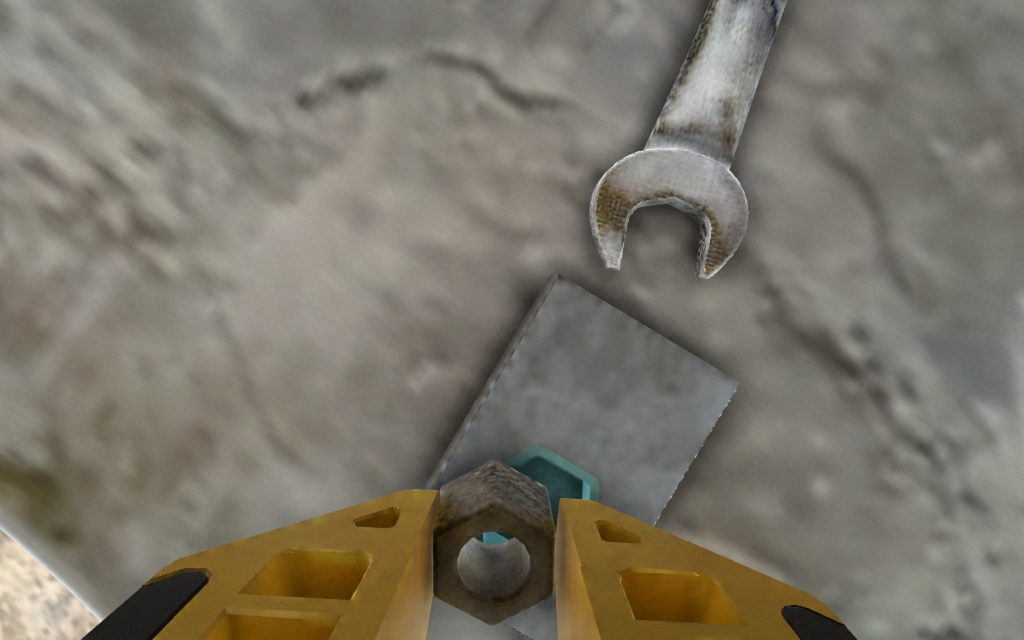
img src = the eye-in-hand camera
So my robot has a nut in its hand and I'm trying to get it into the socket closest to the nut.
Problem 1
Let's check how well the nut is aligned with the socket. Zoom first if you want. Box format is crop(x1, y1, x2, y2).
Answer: crop(270, 270, 640, 640)
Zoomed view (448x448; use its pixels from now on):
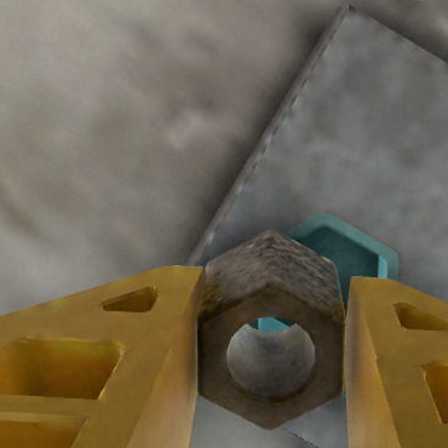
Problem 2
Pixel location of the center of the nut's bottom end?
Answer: (270, 298)
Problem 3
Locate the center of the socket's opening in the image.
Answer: (322, 295)
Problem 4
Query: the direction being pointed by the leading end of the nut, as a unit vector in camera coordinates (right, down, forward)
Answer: [-0.03, -0.20, 0.98]
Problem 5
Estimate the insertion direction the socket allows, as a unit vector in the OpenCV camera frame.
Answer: [-0.03, -0.05, 1.00]
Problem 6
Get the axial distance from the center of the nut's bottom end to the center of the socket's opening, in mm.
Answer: 7 mm
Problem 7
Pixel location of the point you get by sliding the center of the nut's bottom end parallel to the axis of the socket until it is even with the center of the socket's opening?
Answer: (270, 280)
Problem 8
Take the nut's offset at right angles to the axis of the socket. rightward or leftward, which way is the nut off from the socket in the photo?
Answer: leftward
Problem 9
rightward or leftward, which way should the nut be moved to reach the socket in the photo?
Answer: rightward
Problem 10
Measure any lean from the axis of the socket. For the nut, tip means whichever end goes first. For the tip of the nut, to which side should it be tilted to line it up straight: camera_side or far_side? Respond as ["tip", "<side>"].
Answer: ["tip", "far_side"]
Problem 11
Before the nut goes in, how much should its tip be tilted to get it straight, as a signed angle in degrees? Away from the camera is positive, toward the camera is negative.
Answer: +8.5°
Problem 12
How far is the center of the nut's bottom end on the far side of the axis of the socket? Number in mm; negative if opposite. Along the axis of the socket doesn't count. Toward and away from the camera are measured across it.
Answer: -3
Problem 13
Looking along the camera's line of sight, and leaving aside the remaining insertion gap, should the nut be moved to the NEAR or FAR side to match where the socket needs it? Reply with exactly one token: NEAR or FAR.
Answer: FAR
